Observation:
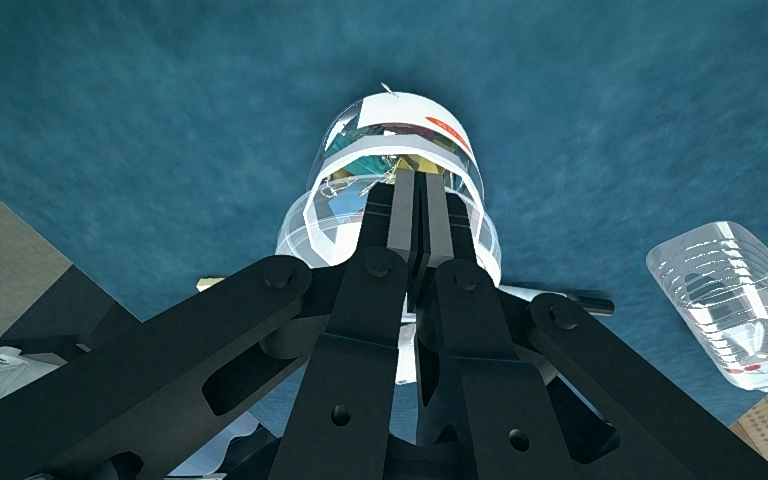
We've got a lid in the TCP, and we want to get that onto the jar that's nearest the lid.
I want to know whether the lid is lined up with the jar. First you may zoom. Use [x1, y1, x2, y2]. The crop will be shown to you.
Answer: [190, 60, 520, 390]
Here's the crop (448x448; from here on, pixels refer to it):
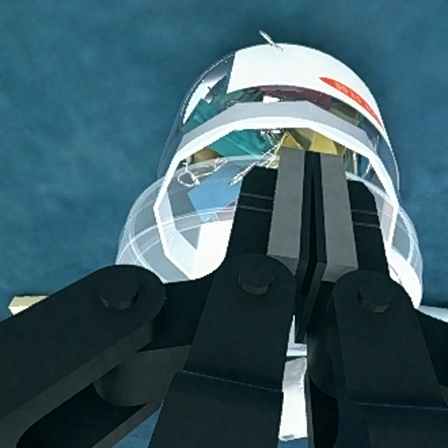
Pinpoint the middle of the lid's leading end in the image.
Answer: (269, 255)
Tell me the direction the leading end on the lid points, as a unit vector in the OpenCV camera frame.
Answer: [0.08, -0.83, 0.56]
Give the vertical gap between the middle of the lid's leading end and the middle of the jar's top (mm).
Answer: 14.5 mm
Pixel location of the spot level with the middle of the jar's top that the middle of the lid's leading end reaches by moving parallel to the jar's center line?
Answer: (270, 229)
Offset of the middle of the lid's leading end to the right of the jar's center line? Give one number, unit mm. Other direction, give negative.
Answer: -1.5
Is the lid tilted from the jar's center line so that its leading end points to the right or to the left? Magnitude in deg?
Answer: Right, 2°
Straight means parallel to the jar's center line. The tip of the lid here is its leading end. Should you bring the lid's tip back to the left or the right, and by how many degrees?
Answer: The left, 2°
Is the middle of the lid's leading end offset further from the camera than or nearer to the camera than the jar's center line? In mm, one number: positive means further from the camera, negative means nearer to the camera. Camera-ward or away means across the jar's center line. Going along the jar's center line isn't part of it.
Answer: -0.9
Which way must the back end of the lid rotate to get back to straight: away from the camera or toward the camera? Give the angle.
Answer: Toward the camera, 14°
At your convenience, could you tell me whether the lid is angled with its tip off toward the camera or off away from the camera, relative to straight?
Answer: Toward
